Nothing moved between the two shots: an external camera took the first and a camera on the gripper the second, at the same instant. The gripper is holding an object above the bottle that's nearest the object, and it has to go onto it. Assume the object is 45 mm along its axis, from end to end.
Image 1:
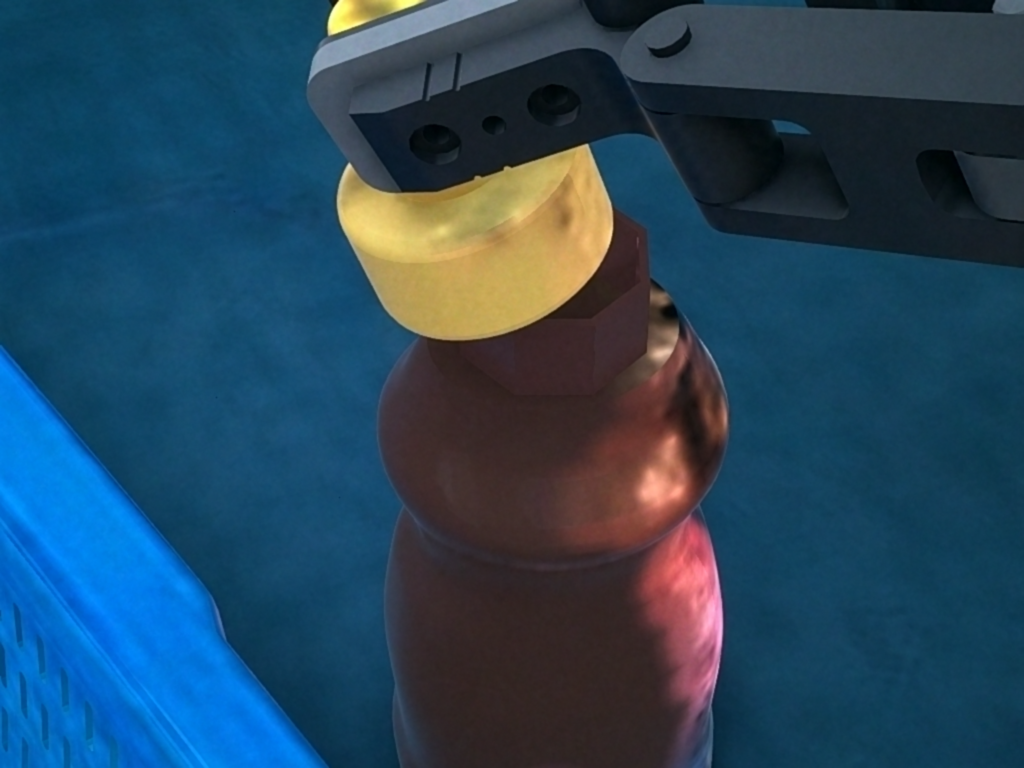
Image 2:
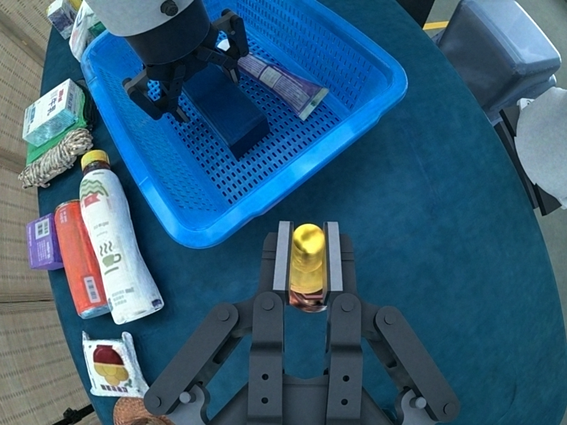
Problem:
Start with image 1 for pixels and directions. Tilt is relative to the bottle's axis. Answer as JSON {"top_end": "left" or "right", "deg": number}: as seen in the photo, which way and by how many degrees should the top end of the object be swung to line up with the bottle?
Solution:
{"top_end": "right", "deg": 18}
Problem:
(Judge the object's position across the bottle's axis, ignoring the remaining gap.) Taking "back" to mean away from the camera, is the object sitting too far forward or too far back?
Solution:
too far forward
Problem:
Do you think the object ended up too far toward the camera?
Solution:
Yes
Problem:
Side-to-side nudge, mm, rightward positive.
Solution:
8 mm
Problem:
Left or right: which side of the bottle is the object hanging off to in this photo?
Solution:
left
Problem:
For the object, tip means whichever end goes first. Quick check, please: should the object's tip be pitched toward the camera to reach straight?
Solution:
No
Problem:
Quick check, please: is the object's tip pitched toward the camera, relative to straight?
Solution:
Yes
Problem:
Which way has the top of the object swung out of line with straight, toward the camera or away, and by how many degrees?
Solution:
Away from the camera, 2°
